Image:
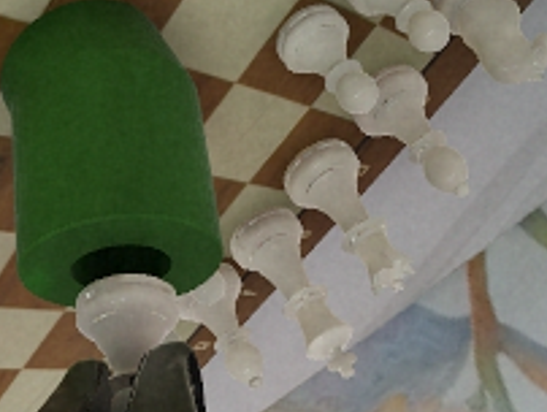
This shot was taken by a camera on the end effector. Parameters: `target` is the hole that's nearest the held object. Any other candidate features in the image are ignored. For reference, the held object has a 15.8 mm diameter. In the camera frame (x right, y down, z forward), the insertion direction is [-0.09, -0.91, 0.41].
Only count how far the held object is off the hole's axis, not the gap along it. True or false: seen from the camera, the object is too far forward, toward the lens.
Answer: True
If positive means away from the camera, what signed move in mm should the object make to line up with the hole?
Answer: +4.2 mm
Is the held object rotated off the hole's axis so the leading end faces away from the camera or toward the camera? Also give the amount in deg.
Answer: Away, 6°
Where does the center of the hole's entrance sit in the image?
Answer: [121, 268]
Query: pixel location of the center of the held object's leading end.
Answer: [126, 299]
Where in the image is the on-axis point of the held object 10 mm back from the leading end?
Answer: [131, 357]
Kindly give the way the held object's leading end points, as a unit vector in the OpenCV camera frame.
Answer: [-0.07, -0.86, 0.50]
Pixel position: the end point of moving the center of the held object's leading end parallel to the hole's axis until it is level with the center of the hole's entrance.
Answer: [122, 256]
